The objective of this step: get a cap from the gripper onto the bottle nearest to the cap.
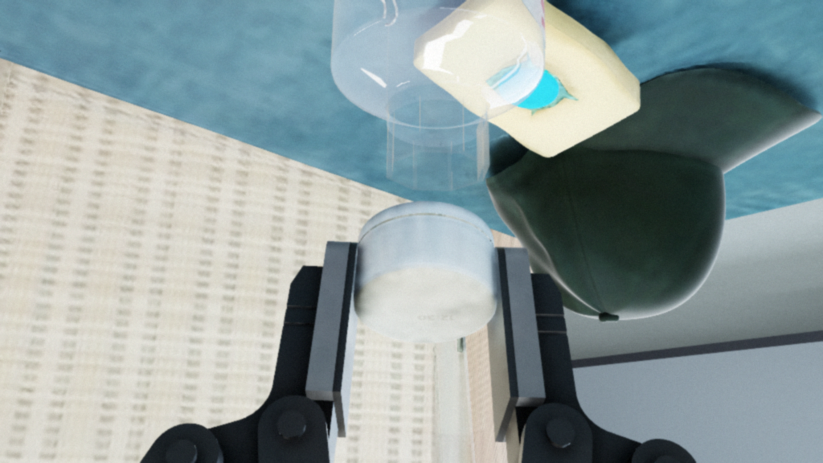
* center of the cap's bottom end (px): [425, 244]
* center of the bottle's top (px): [436, 171]
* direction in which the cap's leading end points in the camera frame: [0.02, -0.79, 0.62]
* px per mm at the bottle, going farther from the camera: 1.6
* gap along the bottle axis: 0.0198 m
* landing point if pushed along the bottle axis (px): [426, 166]
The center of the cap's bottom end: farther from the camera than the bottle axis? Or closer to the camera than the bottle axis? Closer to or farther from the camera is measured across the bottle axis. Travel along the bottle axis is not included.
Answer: closer
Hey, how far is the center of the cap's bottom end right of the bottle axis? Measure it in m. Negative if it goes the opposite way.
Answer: -0.0026
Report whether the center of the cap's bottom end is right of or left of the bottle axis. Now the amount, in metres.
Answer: left, 0.0026 m
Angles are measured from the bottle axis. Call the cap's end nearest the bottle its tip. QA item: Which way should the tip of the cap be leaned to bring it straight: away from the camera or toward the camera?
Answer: The tip should be leaned 19° toward the camera.
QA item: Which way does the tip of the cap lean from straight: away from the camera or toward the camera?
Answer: The tip leans 19° away from the camera.
